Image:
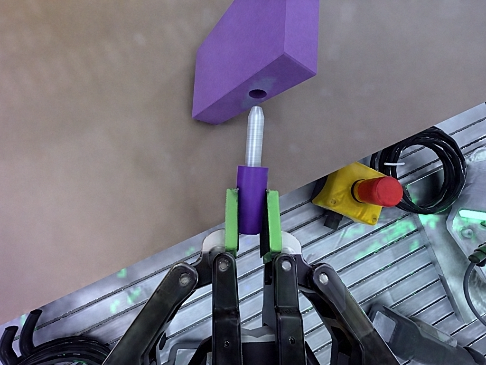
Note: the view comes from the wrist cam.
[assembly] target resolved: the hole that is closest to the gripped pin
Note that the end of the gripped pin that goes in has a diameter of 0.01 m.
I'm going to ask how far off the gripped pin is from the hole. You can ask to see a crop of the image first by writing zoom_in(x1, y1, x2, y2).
zoom_in(180, 70, 300, 190)
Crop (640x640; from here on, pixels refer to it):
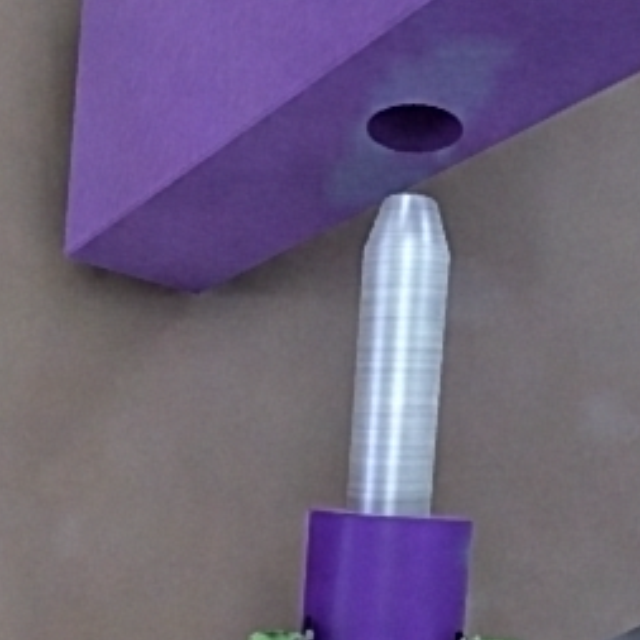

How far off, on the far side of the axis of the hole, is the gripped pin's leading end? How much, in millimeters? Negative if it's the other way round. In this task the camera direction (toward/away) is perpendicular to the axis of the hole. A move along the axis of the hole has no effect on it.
2

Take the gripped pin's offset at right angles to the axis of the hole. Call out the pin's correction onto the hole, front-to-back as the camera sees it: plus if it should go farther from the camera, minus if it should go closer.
-2 mm

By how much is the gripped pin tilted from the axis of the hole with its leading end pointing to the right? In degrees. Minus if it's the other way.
1

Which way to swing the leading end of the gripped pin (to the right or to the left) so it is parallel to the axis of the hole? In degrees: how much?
1° left

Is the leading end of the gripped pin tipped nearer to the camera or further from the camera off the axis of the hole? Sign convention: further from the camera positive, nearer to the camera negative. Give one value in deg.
-10

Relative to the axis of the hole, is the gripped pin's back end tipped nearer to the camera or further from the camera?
Further

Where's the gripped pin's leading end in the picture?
[410, 200]

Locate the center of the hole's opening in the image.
[414, 129]

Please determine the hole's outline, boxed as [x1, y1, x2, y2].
[366, 104, 463, 152]

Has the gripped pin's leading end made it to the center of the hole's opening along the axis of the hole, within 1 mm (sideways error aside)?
No

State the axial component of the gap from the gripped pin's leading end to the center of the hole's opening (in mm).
7

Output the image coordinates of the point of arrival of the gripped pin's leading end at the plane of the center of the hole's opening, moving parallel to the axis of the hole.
[413, 140]

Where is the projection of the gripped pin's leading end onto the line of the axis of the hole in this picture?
[411, 190]
